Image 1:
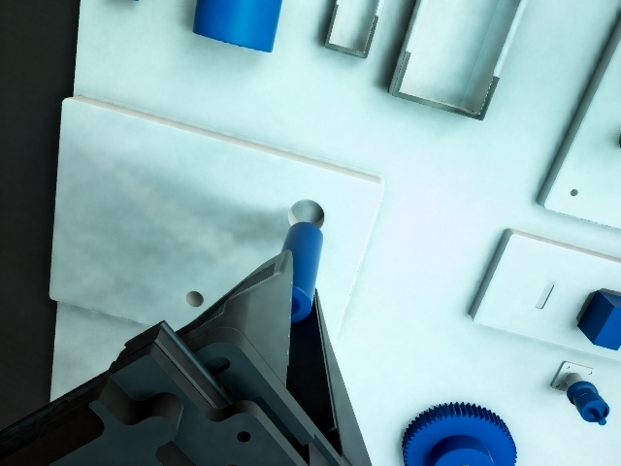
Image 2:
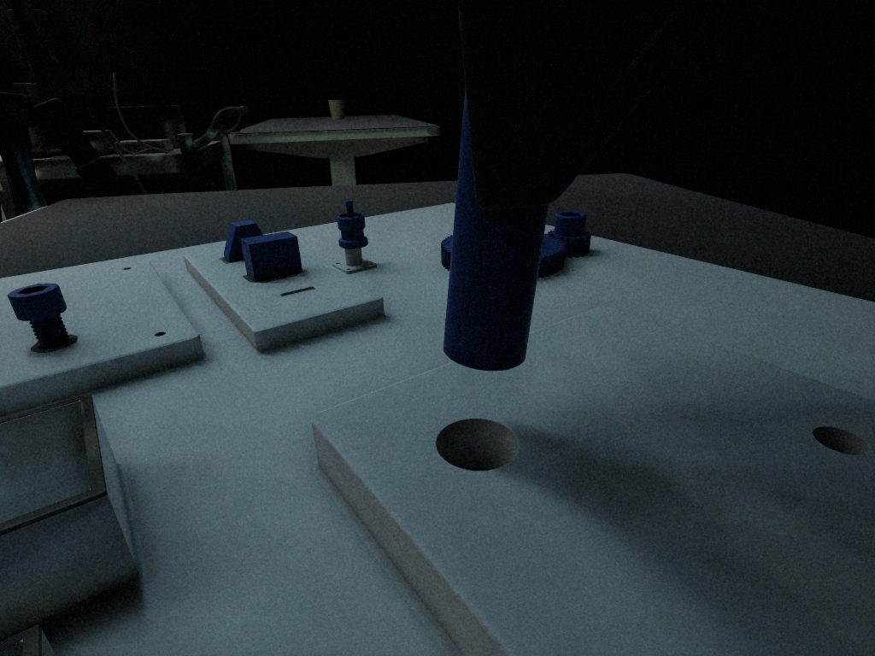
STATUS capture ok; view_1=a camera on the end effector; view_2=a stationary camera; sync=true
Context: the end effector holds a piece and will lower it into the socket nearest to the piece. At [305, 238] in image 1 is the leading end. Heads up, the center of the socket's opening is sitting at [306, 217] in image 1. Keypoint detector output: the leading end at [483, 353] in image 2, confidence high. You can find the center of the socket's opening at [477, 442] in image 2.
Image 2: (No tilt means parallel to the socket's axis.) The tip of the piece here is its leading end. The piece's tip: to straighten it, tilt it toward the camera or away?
Away, by 4°.
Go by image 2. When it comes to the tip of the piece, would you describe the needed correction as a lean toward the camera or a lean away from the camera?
Away
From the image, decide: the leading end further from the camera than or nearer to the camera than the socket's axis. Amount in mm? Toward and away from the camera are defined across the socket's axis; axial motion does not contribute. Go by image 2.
Further, 3.3 mm
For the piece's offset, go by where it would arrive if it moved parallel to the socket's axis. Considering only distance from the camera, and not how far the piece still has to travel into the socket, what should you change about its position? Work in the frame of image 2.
Move it closer to the camera
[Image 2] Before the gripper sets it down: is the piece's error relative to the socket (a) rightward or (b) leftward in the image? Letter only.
a
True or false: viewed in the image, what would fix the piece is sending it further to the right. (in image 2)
False
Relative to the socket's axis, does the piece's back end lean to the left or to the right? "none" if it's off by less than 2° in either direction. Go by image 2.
Right
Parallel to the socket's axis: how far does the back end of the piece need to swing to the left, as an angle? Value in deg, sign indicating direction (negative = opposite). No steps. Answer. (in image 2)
5
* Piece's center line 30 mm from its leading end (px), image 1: [295, 274]
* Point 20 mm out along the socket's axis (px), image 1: [302, 231]
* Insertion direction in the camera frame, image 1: [0.07, -0.35, 0.93]
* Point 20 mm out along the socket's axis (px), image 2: [478, 356]
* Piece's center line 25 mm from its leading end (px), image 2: [499, 225]
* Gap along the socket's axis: 18.9 mm
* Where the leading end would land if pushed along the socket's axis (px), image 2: [482, 432]
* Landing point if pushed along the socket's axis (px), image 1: [308, 223]
